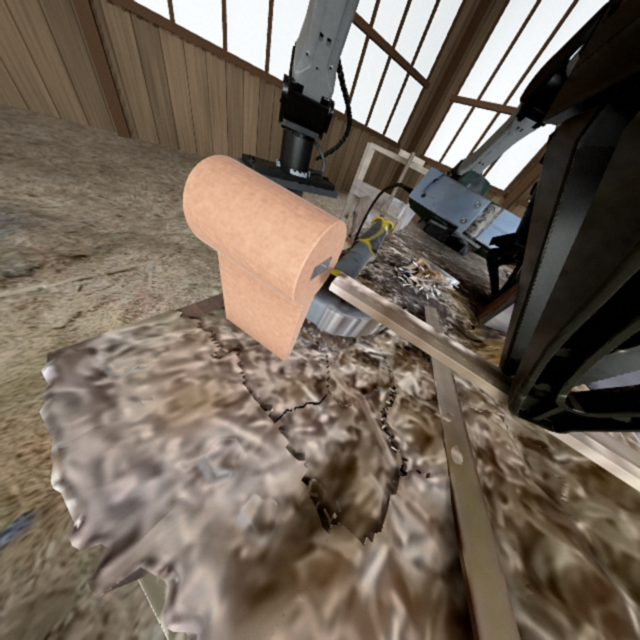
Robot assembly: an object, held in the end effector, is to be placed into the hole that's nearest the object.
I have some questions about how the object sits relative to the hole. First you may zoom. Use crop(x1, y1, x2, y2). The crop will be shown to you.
crop(280, 190, 440, 350)
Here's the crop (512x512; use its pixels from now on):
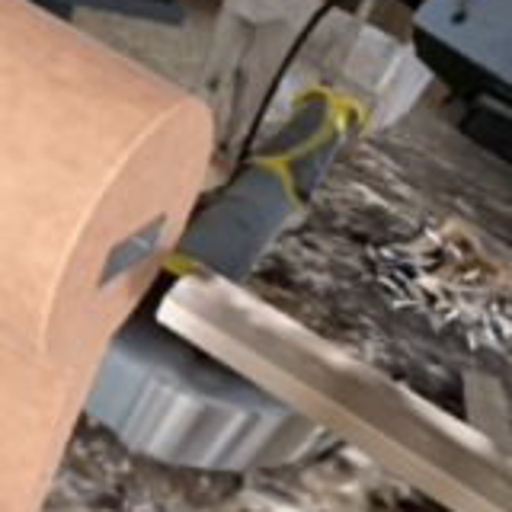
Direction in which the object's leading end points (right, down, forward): [-0.82, -0.55, 0.13]

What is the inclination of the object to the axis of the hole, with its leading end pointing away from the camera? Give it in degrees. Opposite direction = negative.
-1.1

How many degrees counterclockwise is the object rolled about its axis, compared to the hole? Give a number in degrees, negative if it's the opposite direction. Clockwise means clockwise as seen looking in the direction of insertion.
1.4
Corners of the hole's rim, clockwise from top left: (113, 248), (162, 217), (149, 250), (101, 284)
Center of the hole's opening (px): (133, 249)
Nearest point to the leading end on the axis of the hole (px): (177, 277)

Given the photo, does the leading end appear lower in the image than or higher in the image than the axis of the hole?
Lower

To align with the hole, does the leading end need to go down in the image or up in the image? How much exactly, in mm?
Up, 1 mm
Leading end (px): (173, 287)

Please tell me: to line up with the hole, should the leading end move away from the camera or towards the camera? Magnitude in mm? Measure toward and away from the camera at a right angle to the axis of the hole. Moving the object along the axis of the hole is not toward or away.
Towards, 1 mm
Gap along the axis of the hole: 7 mm
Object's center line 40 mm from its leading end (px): (447, 458)
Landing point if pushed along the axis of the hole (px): (129, 259)
